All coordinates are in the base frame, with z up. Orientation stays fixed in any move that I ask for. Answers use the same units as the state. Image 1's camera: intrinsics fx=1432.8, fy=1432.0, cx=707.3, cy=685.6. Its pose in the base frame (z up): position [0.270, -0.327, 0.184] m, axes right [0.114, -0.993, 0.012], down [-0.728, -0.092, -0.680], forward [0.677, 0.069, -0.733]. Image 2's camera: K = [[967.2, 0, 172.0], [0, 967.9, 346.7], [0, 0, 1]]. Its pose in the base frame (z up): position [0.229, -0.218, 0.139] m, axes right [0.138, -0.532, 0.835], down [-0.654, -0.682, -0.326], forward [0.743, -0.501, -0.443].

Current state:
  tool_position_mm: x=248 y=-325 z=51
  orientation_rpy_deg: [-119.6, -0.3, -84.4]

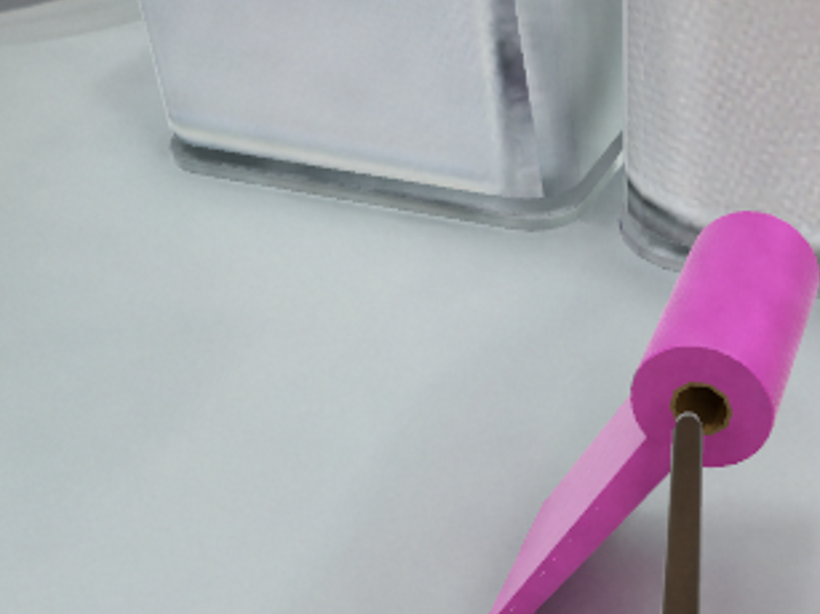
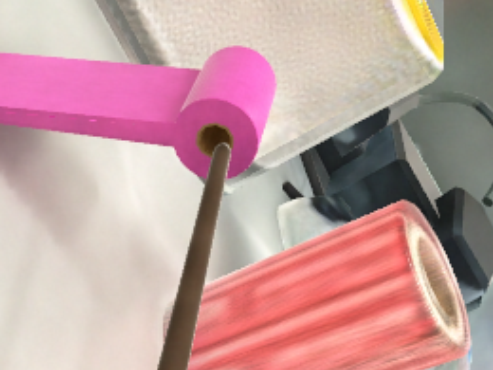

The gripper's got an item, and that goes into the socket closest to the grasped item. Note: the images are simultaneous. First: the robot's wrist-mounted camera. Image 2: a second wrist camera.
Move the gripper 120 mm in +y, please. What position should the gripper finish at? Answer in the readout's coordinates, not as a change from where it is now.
x=248 y=-205 z=51

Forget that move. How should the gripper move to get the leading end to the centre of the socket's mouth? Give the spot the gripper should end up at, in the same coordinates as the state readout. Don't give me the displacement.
x=256 y=-326 z=47
